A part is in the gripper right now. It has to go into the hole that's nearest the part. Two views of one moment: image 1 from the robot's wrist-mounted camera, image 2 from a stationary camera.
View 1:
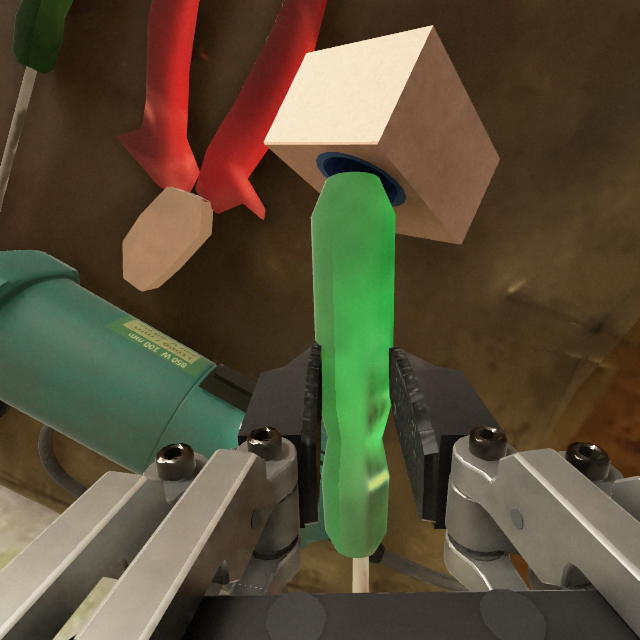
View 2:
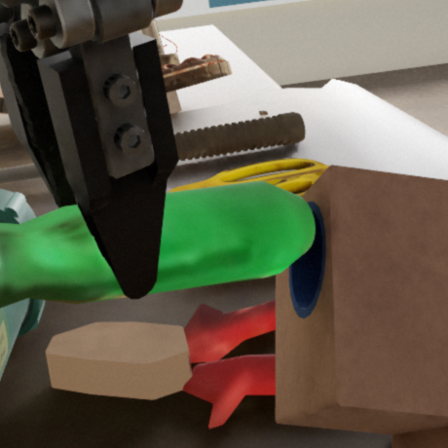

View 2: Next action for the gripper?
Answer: Swing the part's rear end 13 degrees toward the top of the picture and 22 degrees further from the camera, pivoting on its leading end. Shift the part 9.0 mm toward the bottom of the picture and 2.1 mm further from the camera. Then guide it straight in.
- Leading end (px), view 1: (352, 180)
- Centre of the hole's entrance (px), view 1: (360, 181)
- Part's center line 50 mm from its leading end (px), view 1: (353, 348)
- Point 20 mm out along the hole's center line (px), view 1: (334, 237)
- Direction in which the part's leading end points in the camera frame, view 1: [-0.01, -1.00, 0.00]
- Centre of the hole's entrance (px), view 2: (306, 258)
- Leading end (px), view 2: (295, 223)
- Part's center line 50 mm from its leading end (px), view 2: (129, 247)
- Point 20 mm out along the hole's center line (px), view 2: (233, 250)
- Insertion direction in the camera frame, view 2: [0.99, 0.14, 0.09]
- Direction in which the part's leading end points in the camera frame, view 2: [0.87, -0.04, 0.48]
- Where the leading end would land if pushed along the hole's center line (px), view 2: (311, 225)
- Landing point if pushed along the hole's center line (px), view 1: (358, 167)
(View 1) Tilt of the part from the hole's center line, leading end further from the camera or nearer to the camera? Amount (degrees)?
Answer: Nearer, 1 degree
